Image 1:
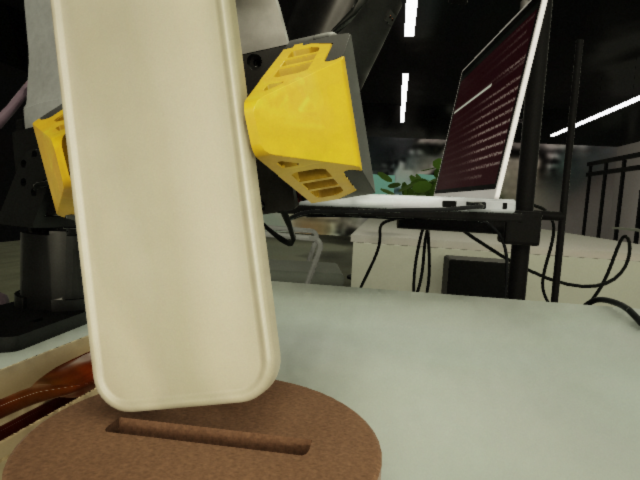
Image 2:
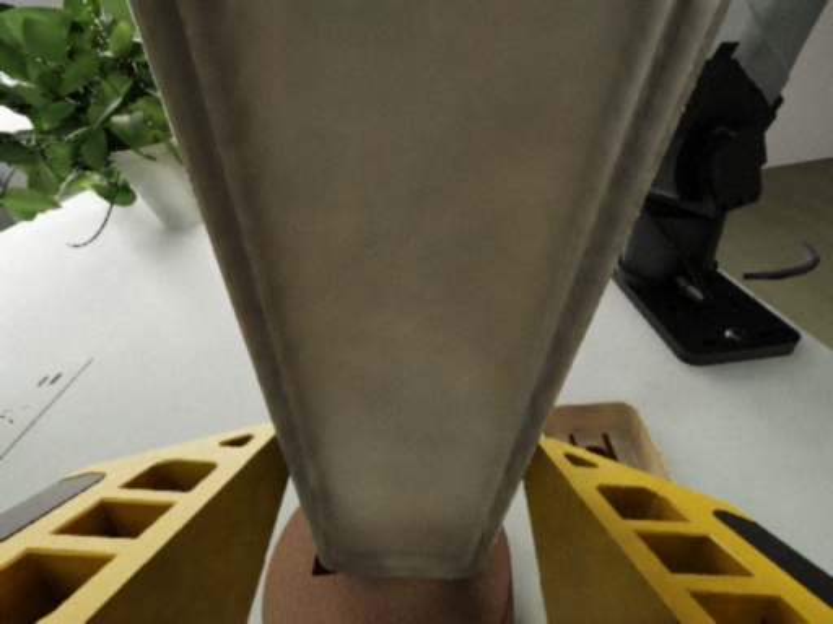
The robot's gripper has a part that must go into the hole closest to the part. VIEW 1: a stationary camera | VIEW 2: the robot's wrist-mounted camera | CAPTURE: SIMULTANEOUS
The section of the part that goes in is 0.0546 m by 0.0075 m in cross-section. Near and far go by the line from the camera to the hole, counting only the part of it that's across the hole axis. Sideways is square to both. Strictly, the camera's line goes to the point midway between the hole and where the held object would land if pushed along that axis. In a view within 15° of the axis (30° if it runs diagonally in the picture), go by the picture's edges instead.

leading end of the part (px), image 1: (189, 406)
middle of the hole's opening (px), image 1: (207, 435)
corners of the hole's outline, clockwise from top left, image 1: (101, 431), (119, 417), (312, 439), (307, 456)
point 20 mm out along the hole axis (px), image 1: (210, 363)
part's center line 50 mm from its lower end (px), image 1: (168, 231)
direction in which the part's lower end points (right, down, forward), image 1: [0.13, 0.99, -0.04]
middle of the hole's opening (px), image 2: (384, 556)
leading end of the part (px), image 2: (402, 565)
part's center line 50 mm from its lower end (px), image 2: (405, 503)
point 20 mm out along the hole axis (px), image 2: (372, 530)
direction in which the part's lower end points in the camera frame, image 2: [-0.04, 0.76, 0.65]
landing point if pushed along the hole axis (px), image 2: (404, 571)
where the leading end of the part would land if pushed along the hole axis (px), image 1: (188, 422)
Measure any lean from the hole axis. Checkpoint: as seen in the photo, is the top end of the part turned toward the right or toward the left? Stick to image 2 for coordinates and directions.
right
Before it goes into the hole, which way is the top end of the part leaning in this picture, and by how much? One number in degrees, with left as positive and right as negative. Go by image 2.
-8°
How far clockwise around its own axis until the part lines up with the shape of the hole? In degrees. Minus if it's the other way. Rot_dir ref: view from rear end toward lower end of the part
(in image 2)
-3
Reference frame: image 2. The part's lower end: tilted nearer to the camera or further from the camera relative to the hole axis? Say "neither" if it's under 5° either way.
further
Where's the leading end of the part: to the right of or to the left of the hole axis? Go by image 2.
right
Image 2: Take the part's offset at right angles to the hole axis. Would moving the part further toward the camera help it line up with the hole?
No
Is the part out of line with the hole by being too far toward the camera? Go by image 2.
Yes
